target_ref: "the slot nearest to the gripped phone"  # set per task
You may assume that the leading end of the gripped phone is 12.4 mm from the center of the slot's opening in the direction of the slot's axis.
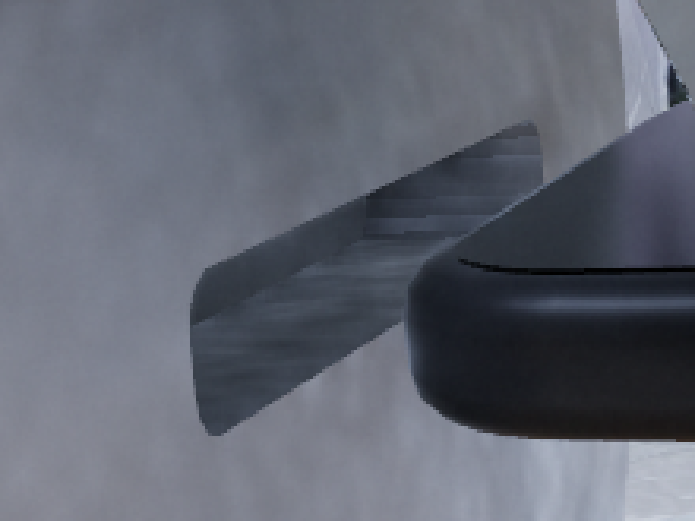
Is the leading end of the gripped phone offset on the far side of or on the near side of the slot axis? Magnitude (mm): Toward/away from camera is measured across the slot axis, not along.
6 mm to the near side

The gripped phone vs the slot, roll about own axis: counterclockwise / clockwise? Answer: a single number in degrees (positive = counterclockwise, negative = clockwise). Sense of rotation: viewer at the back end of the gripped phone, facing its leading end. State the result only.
2

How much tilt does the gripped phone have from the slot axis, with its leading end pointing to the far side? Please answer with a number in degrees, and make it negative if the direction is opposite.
1
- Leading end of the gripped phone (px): [543, 235]
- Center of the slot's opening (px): [401, 249]
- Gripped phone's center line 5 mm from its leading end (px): [613, 233]
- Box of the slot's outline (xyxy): [194, 120, 542, 427]
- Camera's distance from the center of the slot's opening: 17.8 cm
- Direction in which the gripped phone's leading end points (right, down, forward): [-0.91, 0.00, 0.43]
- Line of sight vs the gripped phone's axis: 73°
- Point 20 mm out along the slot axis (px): [671, 241]
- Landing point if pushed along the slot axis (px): [373, 240]
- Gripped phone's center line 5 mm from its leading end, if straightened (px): [614, 233]
